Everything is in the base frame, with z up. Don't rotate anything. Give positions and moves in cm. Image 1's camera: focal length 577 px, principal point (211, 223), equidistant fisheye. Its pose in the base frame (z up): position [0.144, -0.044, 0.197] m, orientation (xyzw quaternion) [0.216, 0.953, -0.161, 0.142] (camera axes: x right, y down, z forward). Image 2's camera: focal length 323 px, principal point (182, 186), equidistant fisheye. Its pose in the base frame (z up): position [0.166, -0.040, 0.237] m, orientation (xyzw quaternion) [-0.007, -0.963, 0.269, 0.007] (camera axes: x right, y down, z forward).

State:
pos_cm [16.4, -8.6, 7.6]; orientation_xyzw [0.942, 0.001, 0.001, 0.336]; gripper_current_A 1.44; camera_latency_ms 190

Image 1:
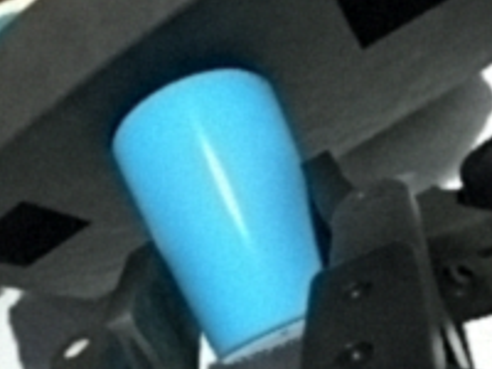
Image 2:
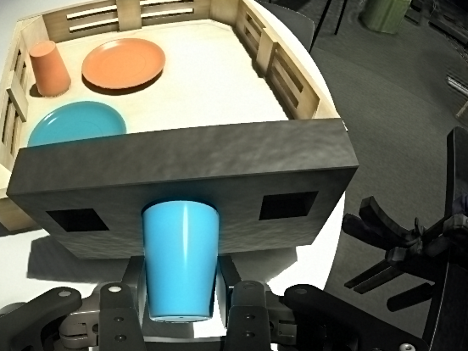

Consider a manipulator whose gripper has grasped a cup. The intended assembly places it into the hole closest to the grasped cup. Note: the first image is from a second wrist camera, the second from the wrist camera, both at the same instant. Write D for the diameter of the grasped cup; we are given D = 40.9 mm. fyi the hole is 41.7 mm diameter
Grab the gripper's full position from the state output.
[16.4, -8.6, 7.6]

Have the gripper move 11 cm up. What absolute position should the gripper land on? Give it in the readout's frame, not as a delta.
[16.4, -8.6, 18.6]
